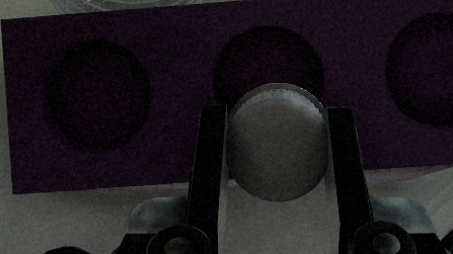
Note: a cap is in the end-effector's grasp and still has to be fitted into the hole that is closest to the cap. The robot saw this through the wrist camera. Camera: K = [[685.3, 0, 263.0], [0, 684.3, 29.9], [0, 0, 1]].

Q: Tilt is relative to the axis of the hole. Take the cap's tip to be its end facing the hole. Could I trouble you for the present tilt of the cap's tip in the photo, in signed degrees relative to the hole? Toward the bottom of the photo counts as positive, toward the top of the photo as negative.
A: -6°
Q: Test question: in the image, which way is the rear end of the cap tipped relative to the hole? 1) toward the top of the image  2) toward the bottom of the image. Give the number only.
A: 2
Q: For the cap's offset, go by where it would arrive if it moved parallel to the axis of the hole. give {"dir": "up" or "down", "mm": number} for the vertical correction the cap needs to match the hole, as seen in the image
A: {"dir": "up", "mm": 12.3}
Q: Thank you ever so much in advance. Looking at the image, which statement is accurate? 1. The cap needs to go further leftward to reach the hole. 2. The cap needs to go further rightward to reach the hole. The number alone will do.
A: 1
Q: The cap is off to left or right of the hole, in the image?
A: Right
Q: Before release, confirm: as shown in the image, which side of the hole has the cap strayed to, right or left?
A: Right
